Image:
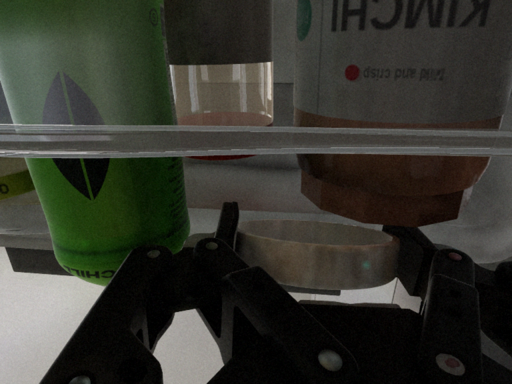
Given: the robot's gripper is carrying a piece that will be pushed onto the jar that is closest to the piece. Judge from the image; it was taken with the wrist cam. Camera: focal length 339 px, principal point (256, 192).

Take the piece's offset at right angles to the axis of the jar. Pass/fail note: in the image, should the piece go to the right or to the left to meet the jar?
To the right
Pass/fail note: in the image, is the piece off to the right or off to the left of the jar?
Off to the left
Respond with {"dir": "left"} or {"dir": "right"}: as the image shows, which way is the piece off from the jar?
{"dir": "left"}
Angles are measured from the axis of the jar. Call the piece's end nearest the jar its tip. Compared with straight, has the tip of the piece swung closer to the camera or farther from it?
farther
